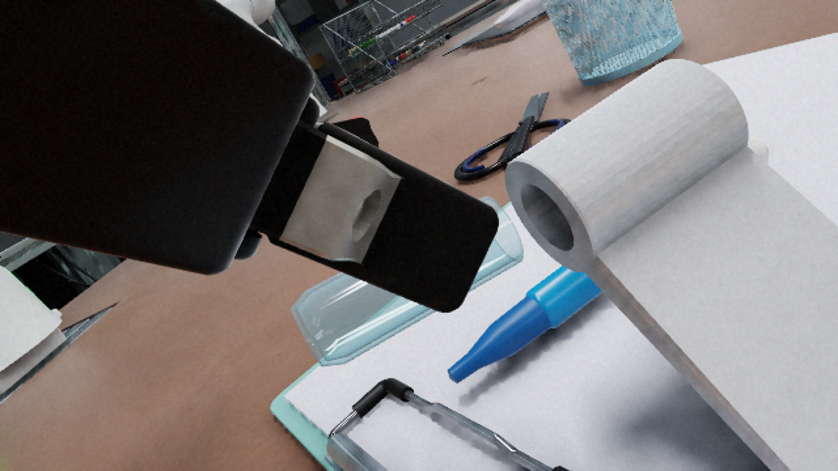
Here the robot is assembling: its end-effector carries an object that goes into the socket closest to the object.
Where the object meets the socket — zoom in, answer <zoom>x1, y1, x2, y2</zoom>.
<zoom>120, 0, 570, 450</zoom>
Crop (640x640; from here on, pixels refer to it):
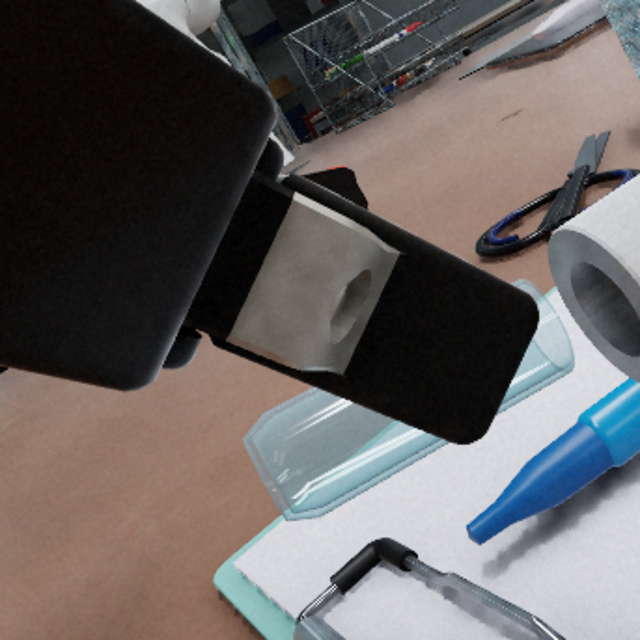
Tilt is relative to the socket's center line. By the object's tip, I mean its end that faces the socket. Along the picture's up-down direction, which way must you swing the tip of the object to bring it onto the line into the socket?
Upward
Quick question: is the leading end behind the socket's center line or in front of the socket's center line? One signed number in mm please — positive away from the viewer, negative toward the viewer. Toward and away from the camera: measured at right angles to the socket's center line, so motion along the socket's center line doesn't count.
-0.9
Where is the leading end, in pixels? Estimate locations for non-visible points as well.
(543, 326)
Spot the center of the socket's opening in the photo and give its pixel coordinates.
(606, 309)
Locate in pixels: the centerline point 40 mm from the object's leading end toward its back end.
(298, 461)
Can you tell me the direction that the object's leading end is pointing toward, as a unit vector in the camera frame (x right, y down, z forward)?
[0.86, -0.46, 0.20]
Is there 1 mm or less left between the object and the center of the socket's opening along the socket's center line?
no
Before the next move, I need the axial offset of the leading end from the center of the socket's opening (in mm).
9.9 mm
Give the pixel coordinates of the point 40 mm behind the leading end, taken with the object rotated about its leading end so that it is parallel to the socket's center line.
(312, 484)
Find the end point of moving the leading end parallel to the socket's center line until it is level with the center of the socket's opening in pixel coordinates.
(595, 290)
